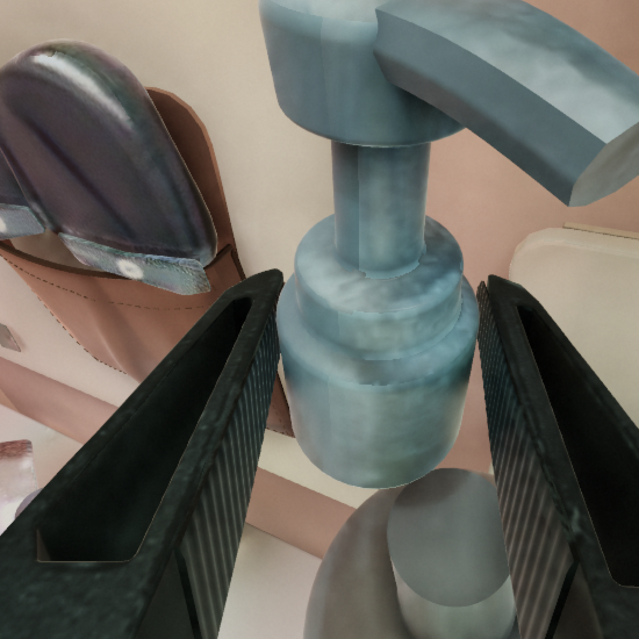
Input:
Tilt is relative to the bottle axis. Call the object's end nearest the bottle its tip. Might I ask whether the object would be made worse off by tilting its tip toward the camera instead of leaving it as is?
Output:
No
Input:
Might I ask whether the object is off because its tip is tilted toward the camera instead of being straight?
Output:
No
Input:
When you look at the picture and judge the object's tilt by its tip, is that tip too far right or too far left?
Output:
The tip is too far left.
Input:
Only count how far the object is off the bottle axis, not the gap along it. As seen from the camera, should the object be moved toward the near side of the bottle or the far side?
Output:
near
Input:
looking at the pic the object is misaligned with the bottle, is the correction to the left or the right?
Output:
to the right
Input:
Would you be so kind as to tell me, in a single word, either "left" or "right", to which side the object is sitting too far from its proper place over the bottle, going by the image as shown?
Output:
left
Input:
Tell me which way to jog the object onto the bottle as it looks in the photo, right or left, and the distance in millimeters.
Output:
Right, 10 millimeters
